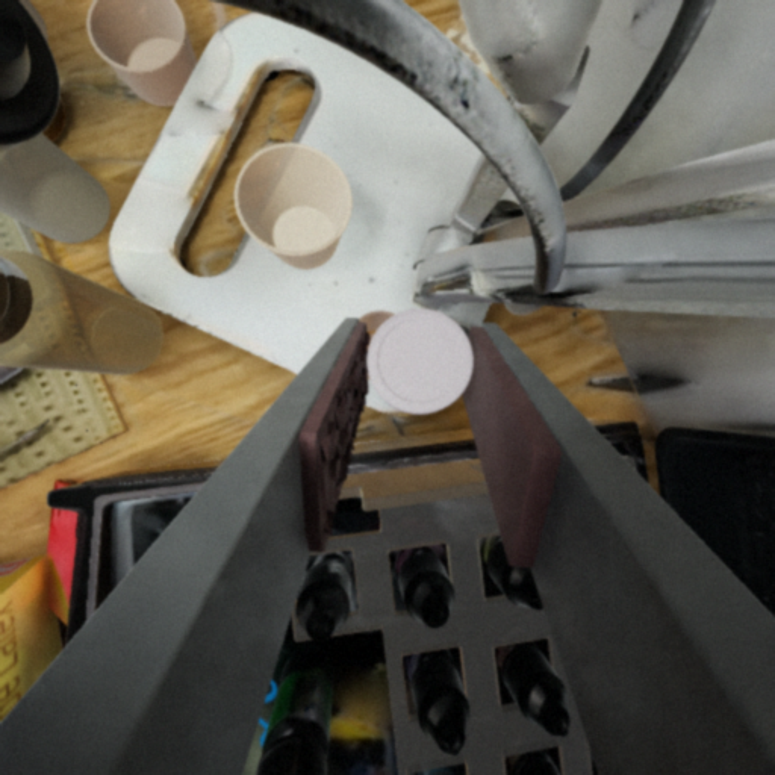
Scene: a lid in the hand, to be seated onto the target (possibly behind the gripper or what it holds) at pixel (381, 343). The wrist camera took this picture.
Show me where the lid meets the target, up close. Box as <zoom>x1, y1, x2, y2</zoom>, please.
<zoom>300, 240, 550, 490</zoom>
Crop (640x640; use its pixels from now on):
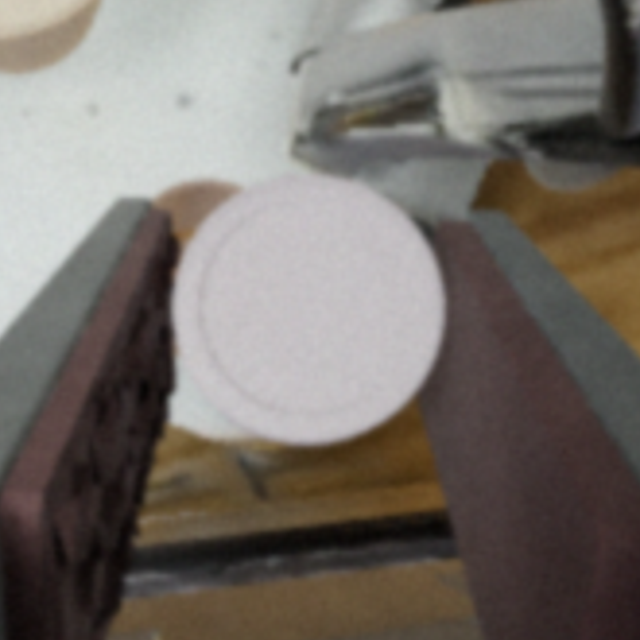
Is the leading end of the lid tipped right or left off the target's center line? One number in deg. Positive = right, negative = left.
7
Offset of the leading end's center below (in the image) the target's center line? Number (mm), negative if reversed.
9.6
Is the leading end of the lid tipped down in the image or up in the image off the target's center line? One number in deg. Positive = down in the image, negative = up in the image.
4
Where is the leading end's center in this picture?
(305,315)
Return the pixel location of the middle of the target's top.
(208,263)
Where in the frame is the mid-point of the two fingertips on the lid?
(303,306)
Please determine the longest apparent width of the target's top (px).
172 px
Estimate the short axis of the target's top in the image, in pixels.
167 px
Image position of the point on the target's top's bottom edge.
(208,349)
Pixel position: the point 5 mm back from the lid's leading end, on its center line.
(308,306)
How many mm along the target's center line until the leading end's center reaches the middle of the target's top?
Unclear when looking along the axis: probably 30 to 43 mm. A look from the side would settle it.
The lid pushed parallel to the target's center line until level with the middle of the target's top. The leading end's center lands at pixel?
(259,340)
